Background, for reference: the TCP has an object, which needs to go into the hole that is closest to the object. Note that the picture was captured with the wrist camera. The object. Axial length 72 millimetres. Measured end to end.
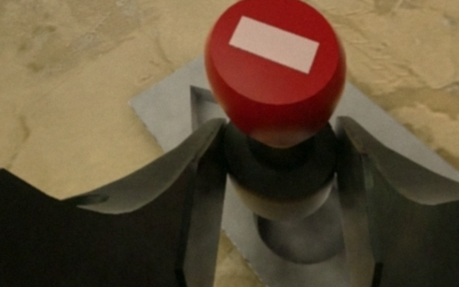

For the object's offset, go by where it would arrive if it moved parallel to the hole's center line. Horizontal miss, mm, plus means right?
-4.6 mm

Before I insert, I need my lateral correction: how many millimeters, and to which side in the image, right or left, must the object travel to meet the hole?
4.6 mm, right

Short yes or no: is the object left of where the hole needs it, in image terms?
Yes

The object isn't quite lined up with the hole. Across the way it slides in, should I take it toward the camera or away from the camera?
toward

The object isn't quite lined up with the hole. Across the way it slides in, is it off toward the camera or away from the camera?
away

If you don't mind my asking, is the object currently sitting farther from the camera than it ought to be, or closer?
farther

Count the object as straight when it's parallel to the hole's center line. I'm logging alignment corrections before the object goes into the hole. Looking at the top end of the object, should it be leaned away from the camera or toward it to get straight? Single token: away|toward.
away

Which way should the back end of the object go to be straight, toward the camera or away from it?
Away from the camera, by 5°.

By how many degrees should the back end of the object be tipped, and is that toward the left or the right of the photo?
3°, toward the left.

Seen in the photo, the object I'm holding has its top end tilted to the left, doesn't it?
No

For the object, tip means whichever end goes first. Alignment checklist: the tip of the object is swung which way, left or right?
left
